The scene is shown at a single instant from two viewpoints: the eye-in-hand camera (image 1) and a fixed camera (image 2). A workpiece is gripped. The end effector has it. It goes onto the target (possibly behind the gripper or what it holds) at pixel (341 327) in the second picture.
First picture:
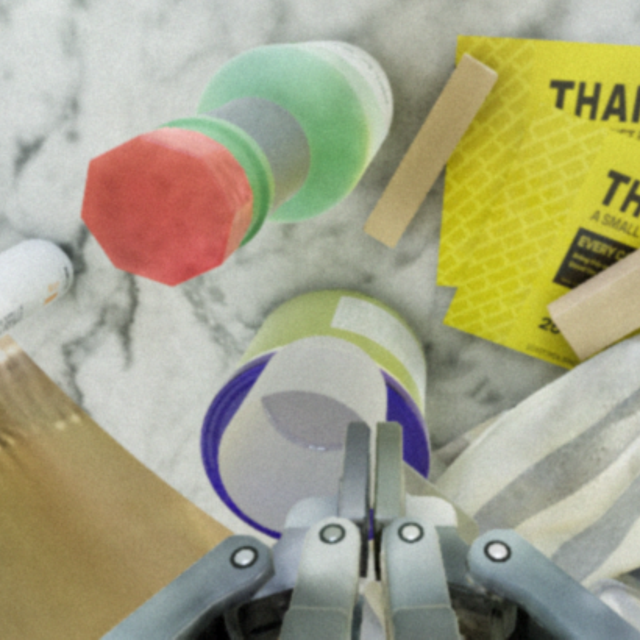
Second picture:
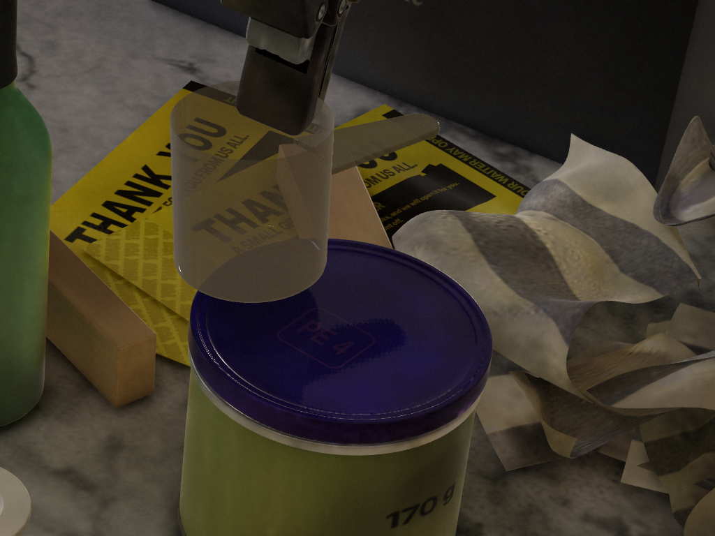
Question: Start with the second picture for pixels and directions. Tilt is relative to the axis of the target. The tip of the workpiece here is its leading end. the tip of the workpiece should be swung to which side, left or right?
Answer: left

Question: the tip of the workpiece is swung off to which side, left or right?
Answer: right

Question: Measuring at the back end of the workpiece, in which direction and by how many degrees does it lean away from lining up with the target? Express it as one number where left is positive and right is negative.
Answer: +4.6°

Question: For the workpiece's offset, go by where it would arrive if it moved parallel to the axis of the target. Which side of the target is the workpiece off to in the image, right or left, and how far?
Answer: Left, 28 mm

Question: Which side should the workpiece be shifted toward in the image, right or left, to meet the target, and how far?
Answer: Right, 28 mm

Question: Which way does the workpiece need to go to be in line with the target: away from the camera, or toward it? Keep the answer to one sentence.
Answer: It needs to go toward the camera.

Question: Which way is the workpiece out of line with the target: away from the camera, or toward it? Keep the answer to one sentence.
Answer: It is out of line away from the camera.

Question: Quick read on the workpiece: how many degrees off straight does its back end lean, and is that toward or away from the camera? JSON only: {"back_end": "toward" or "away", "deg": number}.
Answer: {"back_end": "away", "deg": 3.0}

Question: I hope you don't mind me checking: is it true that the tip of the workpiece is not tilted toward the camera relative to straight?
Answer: No
